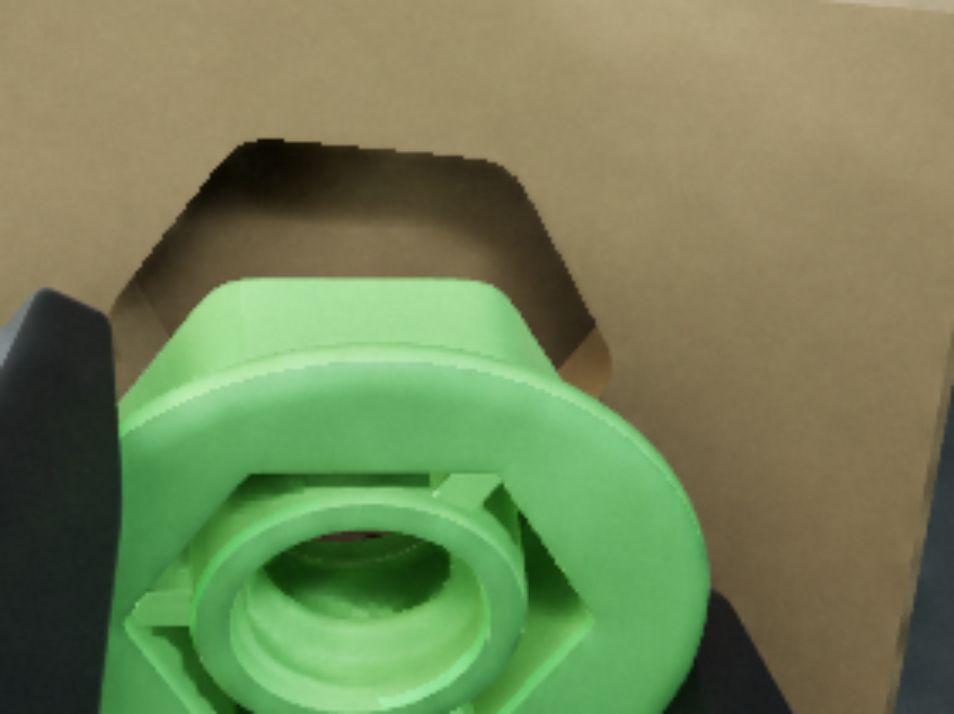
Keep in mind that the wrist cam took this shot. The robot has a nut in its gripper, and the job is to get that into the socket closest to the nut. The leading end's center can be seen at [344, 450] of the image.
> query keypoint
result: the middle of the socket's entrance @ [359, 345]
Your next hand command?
Tilt the nut's tail end 8.5° left and 7.9° towards the camera, pivoting on its leading end. Move the nut 2 mm away from the camera. Then guide it straight in.
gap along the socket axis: 12 mm
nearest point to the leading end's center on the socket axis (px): [343, 476]
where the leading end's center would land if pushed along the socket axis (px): [360, 320]
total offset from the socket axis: 2 mm
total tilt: 11.6°
